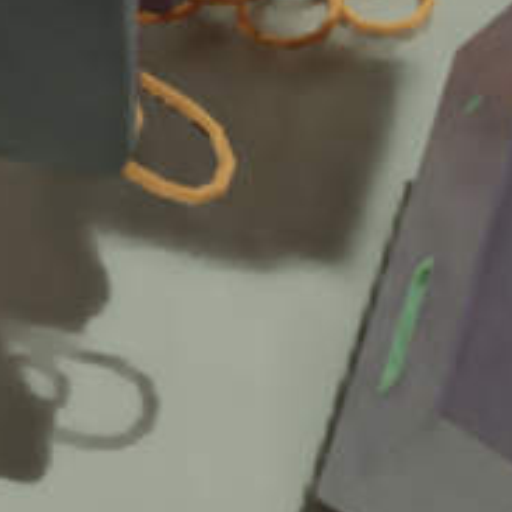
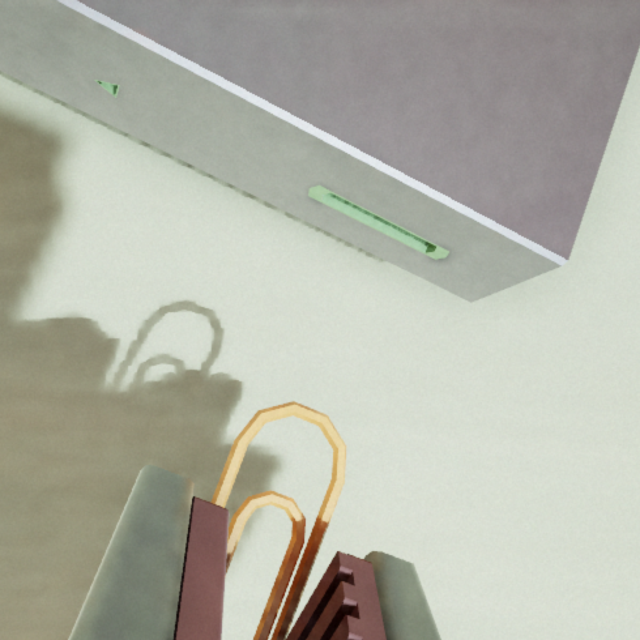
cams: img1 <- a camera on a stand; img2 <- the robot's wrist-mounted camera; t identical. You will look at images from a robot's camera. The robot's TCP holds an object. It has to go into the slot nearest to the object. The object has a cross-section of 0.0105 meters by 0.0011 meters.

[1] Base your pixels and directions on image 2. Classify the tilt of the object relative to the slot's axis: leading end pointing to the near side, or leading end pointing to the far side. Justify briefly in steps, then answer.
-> Leading end at [310, 408]
10 mm back along its center line: [269, 516]
If it were straight, that would be at [271, 516]
The difference has a component of 0.7 px to the far side
At about 0.84 px/mm, that's 0.7 / 0.84 = 0.8 mm
Its rear end leans asin(0.8 / 10) = 5° that way, so its leading end points to the near side
Answer: near side
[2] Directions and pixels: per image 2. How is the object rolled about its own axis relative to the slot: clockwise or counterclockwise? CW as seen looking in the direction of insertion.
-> counterclockwise
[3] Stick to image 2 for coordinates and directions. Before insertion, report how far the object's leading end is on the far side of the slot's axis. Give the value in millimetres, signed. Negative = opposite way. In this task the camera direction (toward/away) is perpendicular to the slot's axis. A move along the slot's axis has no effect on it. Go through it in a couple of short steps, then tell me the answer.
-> Image 2: leading end at [310, 408], slot at [379, 223]
Image 1: leading end at [230, 180], slot at [406, 323]
Let g be the gap along the axis, d the offset away from image 2's camera, and s the offset to the right in image 2
s ≈ -0.3 mm
In image 2 it looks 16.1 mm out along the axis: 0.91 g + 0.41 d = 16.1
In image 1 it looks -1.5 mm across the axis (down is positive): 0.87 d + 0.5 s = -1.5
Solving: g = 18.4 mm, d = -1.6 mm
Answer: -1.6
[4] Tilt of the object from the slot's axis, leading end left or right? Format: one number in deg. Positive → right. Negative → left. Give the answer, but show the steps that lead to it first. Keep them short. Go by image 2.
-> Leading end at [310, 408]
10 mm back along its center line: [269, 516]
If it were straight, that would be at [271, 516]
The difference has a component of 2.2 px left
At about 11.64 px/mm, that's 2.2 / 11.64 = 0.2 mm
Its rear end leans asin(0.2 / 10) = 1° that way, so its leading end points right
Answer: +1
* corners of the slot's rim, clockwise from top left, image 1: [414, 276], [431, 263], [398, 371], [381, 383]
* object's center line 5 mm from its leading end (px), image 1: [173, 146]
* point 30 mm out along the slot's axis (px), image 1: [90, 110]
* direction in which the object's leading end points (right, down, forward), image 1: [0.79, 0.48, 0.37]
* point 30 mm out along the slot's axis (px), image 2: [267, 536]
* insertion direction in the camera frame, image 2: [0.33, -0.94, 0.09]
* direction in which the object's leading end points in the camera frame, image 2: [0.35, -0.94, 0.01]
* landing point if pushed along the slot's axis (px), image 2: [379, 215]
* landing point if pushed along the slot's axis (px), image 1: [419, 308]
